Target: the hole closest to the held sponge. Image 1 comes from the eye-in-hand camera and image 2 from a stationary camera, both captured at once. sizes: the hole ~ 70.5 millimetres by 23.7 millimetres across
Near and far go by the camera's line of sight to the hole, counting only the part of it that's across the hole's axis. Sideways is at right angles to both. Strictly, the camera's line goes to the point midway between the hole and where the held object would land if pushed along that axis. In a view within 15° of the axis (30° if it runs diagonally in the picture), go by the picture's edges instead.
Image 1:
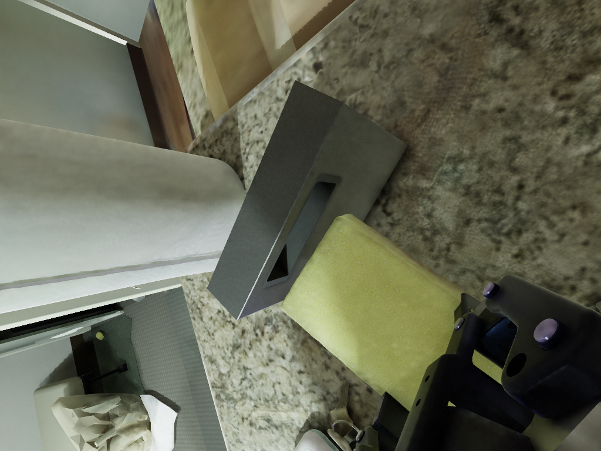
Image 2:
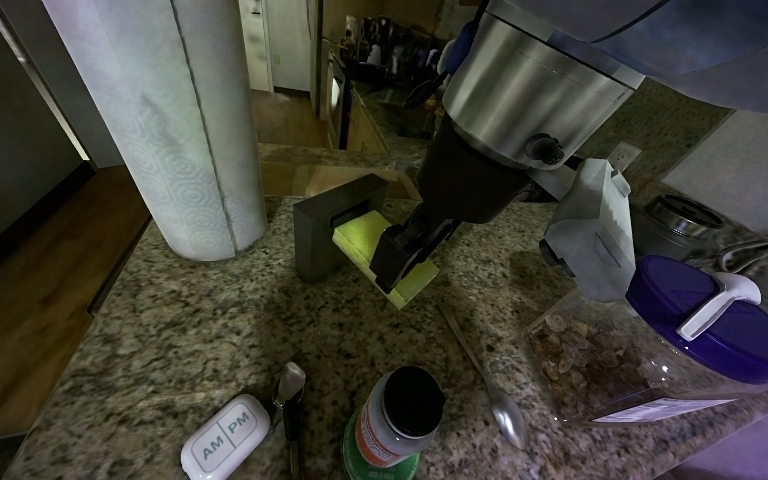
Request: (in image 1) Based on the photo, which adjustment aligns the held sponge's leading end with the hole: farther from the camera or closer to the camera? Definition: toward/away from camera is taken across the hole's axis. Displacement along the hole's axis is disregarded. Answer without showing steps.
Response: Closer

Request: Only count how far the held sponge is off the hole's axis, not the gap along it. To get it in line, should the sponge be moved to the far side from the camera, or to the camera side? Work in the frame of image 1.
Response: To the camera side, 4.1 mm.

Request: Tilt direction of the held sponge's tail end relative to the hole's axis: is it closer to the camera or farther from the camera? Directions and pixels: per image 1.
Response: Farther
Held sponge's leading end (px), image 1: (312, 260)
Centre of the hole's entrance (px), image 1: (300, 233)
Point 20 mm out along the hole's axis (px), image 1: (325, 252)
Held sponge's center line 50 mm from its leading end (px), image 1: (382, 314)
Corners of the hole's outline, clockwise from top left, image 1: (316, 180), (336, 183), (288, 275), (265, 282)
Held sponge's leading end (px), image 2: (353, 223)
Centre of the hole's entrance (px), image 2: (350, 214)
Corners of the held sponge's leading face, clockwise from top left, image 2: (334, 227), (374, 208), (369, 219), (330, 239)
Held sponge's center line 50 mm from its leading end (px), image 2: (381, 250)
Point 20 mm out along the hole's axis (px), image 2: (361, 222)
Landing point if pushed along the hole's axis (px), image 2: (345, 217)
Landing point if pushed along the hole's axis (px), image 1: (294, 246)

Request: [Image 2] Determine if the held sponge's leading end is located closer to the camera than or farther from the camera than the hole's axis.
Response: Closer

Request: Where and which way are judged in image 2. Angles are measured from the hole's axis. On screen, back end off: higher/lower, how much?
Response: Lower, 7.7°

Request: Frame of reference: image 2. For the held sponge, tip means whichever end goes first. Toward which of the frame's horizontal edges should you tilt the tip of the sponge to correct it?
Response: Toward the bottom edge

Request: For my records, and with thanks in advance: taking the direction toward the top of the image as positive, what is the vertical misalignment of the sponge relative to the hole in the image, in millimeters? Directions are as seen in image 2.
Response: -6.9 mm

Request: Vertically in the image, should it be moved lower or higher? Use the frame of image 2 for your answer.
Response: Higher
